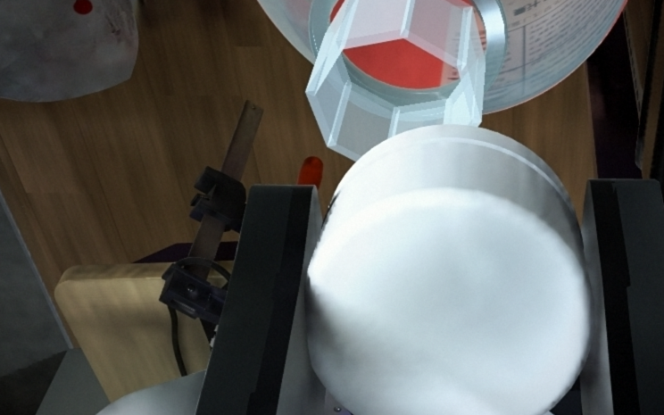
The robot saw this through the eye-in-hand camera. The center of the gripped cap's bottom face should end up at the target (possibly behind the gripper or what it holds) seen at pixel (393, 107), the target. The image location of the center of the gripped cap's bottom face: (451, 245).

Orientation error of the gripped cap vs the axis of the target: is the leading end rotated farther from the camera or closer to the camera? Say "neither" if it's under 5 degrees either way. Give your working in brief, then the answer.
If it were straight, the gripped cap would be seen about 42° from end-on
It's seen about 25° from end-on
Its rear end leans 42 - 25 = 17° closer to the camera, so its leading end points farther from the camera
So: Farther
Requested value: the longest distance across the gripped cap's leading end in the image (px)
255
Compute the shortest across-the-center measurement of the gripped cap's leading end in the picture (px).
230
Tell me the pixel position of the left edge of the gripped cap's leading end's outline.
(325, 226)
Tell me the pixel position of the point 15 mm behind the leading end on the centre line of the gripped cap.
(445, 304)
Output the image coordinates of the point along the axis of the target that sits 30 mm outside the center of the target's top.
(366, 245)
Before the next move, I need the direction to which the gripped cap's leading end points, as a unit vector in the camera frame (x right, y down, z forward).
[0.05, -0.41, 0.91]
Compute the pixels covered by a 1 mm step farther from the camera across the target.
5.7
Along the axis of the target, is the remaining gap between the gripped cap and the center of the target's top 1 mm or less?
No
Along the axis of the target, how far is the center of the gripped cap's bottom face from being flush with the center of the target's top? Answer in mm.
28.9 mm
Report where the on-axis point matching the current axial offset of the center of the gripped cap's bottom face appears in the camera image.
(367, 239)
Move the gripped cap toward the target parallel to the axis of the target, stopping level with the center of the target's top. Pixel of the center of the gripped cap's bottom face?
(464, 112)
